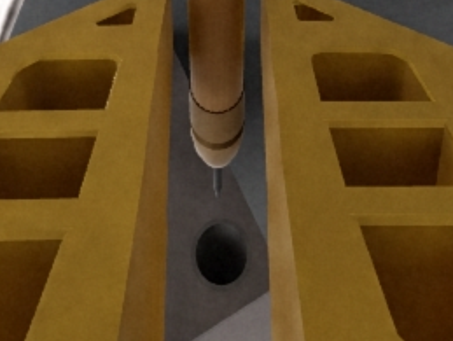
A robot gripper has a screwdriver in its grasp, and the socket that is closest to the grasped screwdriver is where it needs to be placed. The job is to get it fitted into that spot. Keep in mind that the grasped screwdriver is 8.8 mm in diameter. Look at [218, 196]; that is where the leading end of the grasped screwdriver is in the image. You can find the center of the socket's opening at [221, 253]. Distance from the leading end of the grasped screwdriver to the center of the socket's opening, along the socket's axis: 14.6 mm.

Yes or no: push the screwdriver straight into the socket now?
No. Swing the screwdriver's rear end 8° to the far side, pivoting on its leading end. Move the screwdriver 0.6 mm to the near side. Then slide it straight in.
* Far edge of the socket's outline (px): [220, 223]
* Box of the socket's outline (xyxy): [195, 223, 247, 285]
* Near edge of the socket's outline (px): [221, 285]
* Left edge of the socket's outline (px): [195, 253]
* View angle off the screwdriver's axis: 24°
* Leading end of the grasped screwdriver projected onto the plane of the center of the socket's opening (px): [218, 249]
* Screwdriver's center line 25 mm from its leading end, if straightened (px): [216, 94]
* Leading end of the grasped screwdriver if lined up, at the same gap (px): [220, 200]
